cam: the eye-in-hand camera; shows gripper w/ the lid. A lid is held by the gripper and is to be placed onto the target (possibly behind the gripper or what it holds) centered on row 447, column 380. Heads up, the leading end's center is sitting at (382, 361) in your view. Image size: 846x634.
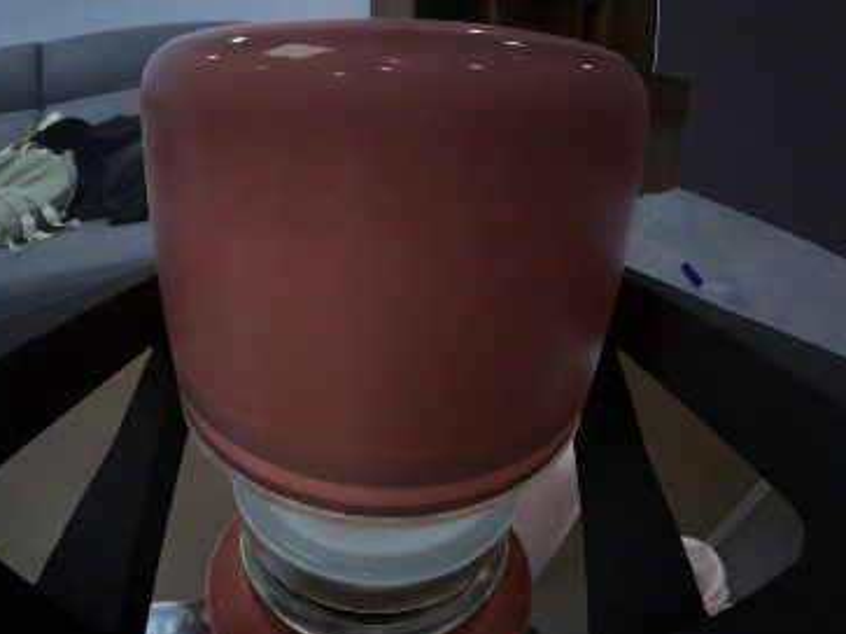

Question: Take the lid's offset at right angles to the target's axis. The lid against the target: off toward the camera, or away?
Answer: away
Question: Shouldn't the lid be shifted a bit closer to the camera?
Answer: Yes
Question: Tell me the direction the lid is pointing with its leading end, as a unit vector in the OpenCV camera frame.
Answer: [-0.01, 0.91, 0.42]
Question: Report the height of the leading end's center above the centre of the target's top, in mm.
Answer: 15 mm
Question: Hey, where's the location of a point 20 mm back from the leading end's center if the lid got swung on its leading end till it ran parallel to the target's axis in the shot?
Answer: (388, 245)
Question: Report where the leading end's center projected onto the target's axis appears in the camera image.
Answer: (385, 378)
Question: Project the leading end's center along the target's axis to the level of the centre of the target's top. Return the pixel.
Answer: (378, 429)
